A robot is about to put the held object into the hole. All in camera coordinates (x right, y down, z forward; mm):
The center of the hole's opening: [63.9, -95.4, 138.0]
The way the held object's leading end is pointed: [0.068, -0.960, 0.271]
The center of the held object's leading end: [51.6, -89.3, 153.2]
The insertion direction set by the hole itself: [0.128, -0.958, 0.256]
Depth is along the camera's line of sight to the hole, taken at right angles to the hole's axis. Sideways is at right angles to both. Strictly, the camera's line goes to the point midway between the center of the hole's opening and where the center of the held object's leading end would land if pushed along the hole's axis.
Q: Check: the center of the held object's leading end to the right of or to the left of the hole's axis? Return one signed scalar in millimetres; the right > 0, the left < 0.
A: -16.7

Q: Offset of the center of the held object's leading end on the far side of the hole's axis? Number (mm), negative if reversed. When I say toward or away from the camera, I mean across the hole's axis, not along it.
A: 11.4

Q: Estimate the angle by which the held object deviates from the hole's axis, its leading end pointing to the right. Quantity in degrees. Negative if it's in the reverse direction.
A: -4
